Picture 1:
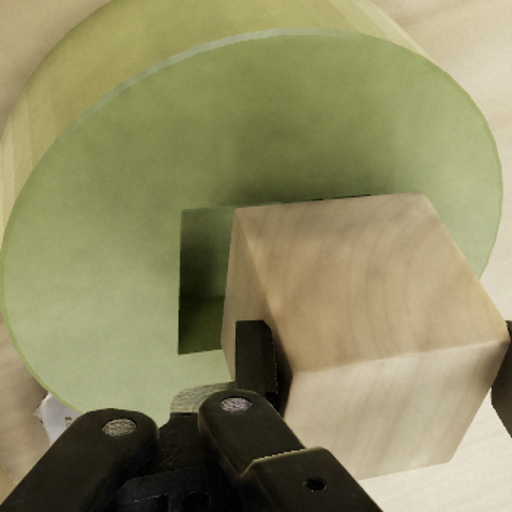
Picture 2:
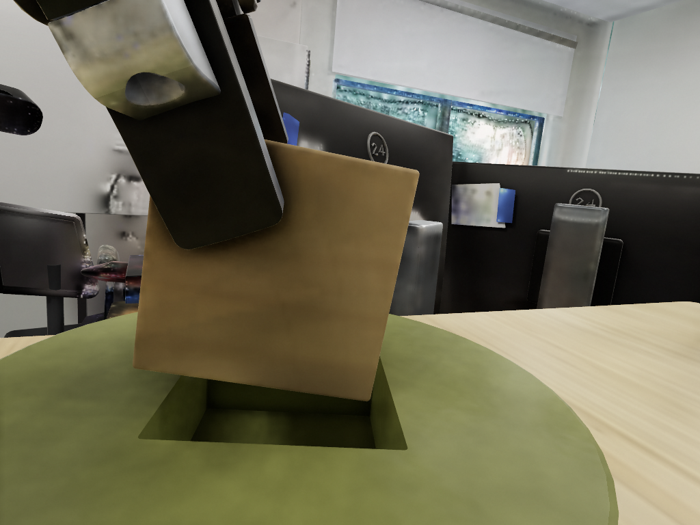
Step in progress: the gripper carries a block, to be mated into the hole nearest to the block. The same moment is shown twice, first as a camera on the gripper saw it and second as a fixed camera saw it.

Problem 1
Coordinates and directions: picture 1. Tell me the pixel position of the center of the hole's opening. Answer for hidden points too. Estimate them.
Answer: [270, 278]

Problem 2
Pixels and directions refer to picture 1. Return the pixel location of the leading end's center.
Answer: [316, 269]

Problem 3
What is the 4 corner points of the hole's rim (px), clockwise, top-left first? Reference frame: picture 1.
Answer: [181, 209], [371, 194], [341, 332], [177, 355]

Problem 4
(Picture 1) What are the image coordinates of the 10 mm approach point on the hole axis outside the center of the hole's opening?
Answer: [280, 301]

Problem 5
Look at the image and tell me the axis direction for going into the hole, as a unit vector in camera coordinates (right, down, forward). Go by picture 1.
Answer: [-0.28, -0.63, 0.72]

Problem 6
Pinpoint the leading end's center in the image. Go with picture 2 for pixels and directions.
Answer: [267, 341]

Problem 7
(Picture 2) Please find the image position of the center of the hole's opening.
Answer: [286, 381]

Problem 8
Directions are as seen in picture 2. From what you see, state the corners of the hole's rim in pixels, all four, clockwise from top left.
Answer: [208, 337], [377, 347], [408, 450], [136, 438]

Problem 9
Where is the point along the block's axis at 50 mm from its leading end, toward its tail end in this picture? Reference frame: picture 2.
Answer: [298, 155]

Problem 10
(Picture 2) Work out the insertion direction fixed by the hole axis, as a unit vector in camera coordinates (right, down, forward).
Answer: [-0.09, 0.98, 0.19]

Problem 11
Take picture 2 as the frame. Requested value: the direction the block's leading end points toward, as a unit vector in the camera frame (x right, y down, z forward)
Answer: [-0.19, 0.96, 0.19]

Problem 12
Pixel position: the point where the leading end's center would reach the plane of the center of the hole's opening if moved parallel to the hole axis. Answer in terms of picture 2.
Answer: [266, 361]

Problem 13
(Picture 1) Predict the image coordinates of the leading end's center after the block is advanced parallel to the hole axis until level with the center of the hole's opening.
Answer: [309, 256]

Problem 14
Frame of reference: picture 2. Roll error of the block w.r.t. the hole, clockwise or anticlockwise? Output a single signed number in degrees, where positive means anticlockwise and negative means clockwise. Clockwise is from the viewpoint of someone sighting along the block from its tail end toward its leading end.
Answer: 1

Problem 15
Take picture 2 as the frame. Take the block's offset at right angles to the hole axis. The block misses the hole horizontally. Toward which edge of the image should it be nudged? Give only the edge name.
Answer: right

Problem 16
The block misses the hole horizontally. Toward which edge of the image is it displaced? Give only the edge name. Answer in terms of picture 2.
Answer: left

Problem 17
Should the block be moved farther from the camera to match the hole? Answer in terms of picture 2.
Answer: No

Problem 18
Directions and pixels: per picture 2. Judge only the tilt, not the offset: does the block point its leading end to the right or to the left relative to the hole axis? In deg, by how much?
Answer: Left, 6°

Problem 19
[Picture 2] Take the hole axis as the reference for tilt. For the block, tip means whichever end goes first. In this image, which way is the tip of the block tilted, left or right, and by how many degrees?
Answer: Left, 6 degrees

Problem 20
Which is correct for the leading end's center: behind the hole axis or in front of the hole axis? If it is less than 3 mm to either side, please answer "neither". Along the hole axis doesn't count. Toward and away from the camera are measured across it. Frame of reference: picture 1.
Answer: neither

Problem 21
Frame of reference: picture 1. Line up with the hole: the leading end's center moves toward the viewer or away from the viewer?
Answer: Away
